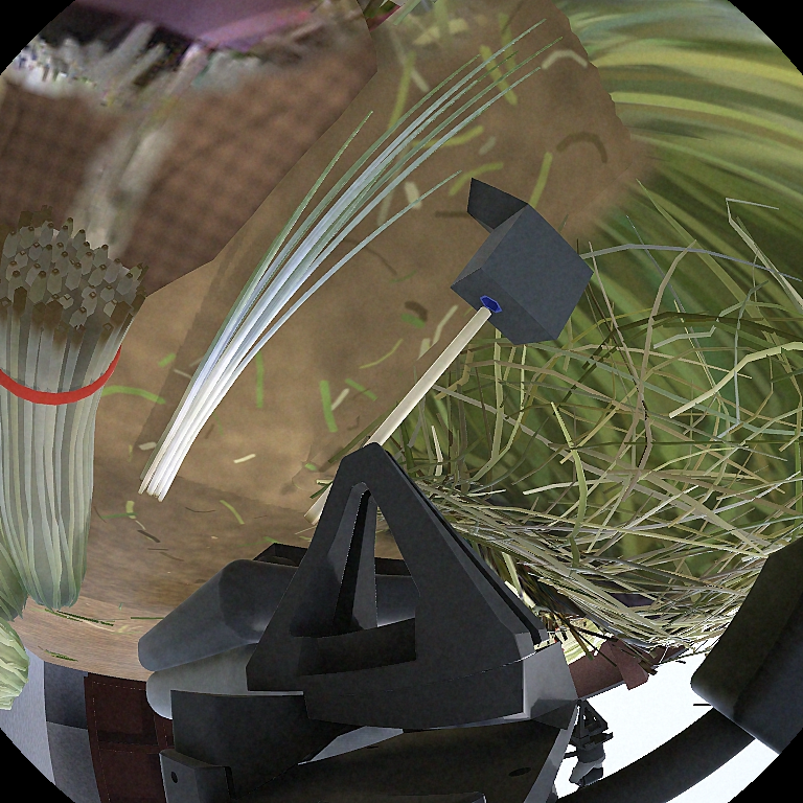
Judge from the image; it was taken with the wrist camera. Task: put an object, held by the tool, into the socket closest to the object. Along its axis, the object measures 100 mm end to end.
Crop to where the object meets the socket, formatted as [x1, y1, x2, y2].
[430, 270, 540, 380]
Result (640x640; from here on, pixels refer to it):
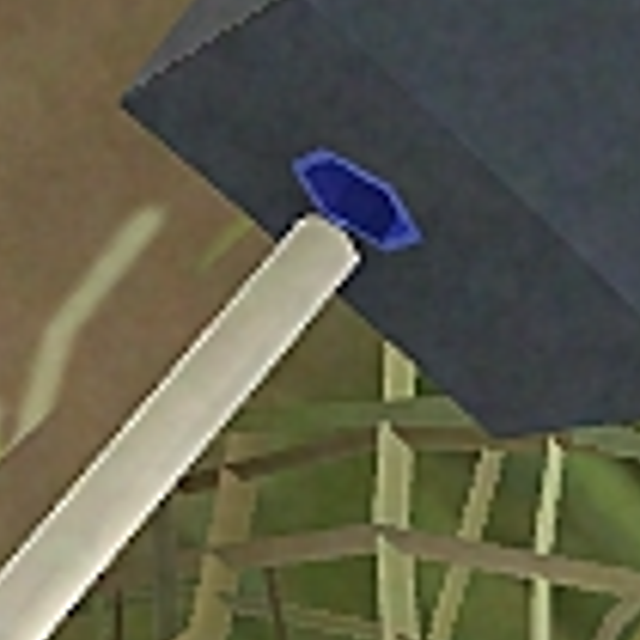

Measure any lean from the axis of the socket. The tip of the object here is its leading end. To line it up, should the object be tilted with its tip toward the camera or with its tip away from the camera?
Tilt it 3.2° with its tip toward the camera.

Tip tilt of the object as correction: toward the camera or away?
As correction, the tip should be tilted 3.2° toward the camera.

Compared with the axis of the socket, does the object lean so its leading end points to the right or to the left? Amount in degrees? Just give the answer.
Right, 4.6 deg

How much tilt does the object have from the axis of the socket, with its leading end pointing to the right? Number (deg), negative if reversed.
+4.6
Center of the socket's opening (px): (356, 201)
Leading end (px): (329, 240)
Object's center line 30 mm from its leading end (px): (47, 575)
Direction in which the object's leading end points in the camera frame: [0.64, -0.75, 0.14]
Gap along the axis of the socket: 3 mm
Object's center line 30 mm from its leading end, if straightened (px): (75, 605)
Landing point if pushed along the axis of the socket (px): (355, 202)
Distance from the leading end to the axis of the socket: 0 mm
